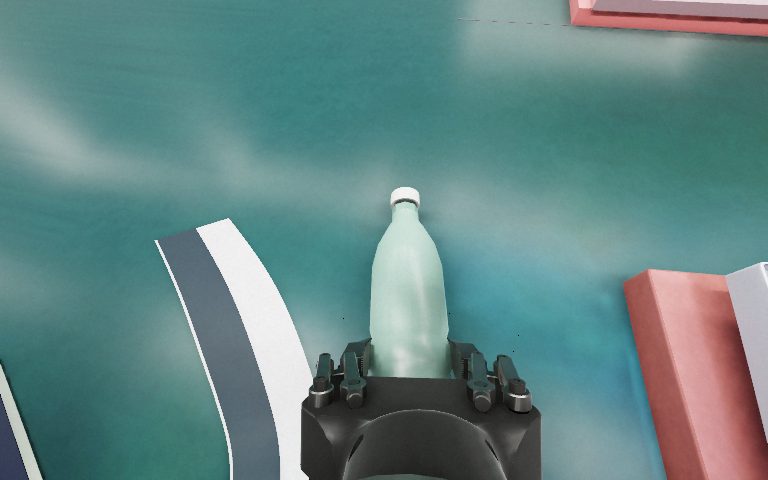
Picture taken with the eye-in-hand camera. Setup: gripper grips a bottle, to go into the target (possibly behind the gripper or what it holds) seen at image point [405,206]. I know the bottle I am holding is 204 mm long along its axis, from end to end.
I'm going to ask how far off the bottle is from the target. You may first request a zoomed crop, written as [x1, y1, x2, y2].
[320, 120, 480, 280]
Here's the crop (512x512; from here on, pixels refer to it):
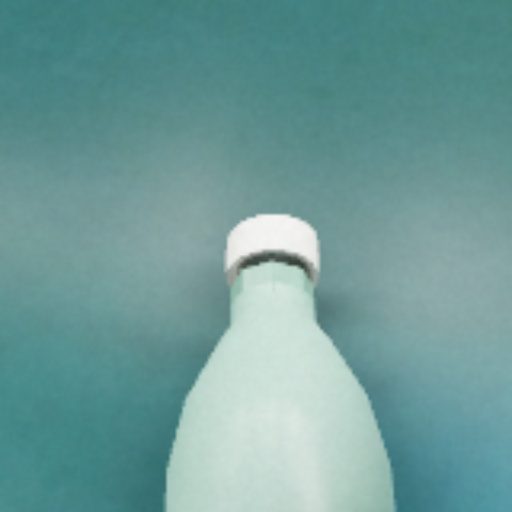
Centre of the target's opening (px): [272, 277]
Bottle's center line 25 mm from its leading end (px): [274, 355]
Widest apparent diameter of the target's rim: 80 px
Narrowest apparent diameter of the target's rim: 47 px
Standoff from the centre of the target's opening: 14.8 mm
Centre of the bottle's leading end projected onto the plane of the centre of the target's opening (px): [272, 248]
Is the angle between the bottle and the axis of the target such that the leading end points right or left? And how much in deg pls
1° left
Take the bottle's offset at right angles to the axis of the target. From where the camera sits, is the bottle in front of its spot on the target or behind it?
in front
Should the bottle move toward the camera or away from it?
away
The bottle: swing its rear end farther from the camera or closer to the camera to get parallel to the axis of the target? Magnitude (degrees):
2° farther
